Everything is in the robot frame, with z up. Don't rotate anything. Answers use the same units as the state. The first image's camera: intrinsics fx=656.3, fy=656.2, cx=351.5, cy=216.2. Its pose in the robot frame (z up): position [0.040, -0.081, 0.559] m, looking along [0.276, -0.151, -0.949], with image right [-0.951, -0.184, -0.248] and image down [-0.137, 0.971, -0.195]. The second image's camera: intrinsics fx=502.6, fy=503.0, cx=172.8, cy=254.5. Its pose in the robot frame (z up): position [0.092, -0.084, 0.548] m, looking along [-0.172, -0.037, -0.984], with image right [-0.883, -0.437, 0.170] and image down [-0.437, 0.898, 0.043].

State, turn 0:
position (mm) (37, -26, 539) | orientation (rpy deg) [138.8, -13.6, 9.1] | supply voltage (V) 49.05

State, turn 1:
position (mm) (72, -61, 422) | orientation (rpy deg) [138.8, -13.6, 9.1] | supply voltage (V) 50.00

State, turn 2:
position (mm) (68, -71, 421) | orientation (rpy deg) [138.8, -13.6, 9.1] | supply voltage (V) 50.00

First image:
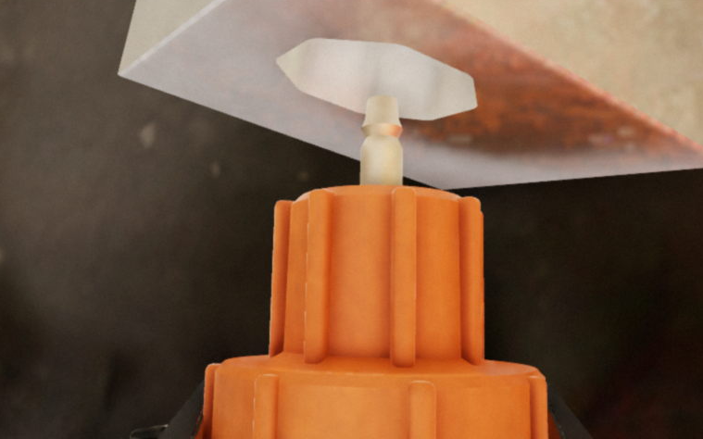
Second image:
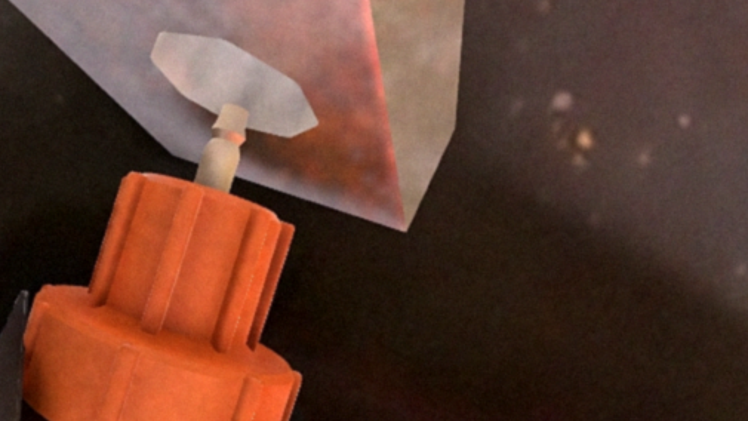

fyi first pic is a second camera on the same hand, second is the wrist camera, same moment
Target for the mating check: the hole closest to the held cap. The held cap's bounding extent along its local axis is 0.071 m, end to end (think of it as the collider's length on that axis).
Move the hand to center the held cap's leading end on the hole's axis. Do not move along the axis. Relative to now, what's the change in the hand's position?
(2, 0, -3)
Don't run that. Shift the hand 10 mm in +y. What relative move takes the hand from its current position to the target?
(0, 10, 0)
